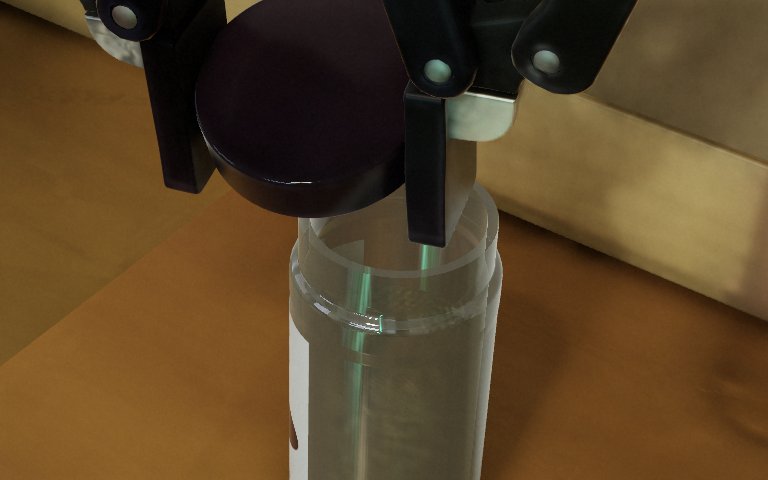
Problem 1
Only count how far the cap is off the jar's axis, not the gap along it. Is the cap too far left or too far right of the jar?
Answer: left

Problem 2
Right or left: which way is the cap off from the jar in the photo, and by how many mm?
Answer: Left, 15.0 mm

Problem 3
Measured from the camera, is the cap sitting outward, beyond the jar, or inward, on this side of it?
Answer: Outward

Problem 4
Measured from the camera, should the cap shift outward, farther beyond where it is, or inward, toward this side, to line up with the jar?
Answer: Inward

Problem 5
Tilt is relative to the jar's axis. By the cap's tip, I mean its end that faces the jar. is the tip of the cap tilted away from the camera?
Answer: yes

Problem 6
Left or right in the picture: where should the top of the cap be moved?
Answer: Right

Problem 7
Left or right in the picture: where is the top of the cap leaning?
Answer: Left

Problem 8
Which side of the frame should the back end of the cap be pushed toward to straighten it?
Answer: Right
